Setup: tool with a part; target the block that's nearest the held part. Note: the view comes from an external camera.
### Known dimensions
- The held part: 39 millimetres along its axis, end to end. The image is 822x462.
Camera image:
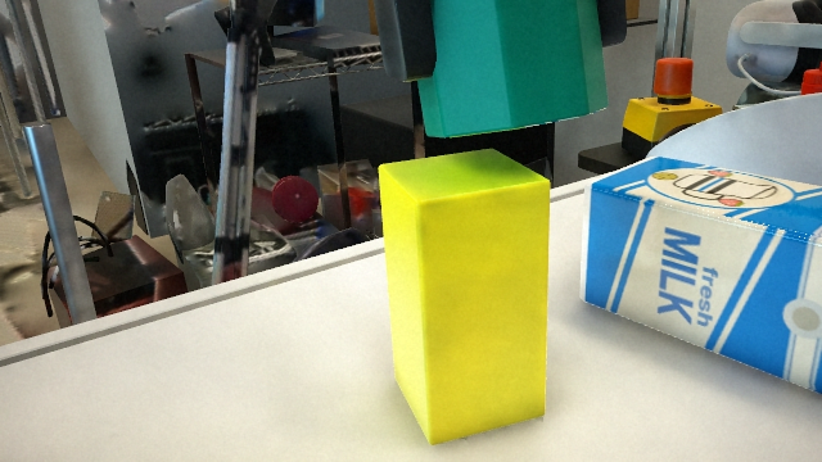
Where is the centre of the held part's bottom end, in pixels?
(515, 122)

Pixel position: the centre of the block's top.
(459, 171)

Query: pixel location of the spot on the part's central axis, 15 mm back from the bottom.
(506, 54)

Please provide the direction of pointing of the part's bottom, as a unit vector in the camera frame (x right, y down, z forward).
[0.17, 0.97, 0.19]

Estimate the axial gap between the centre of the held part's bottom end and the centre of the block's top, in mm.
8.8

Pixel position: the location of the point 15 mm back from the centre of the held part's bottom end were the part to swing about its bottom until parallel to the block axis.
(515, 53)

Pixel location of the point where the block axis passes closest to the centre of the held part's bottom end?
(457, 131)

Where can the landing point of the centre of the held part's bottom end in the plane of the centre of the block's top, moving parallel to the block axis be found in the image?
(515, 161)

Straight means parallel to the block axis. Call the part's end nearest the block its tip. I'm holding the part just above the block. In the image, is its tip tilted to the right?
Yes

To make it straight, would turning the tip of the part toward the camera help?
No

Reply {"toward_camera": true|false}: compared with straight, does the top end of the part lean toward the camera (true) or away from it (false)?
{"toward_camera": false}

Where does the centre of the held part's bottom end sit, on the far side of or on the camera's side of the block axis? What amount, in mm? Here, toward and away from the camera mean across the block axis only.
6.5 mm to the far side

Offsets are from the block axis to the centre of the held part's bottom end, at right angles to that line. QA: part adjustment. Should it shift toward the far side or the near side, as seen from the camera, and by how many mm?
Near side, 6.5 mm

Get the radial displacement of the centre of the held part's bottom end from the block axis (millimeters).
14.1
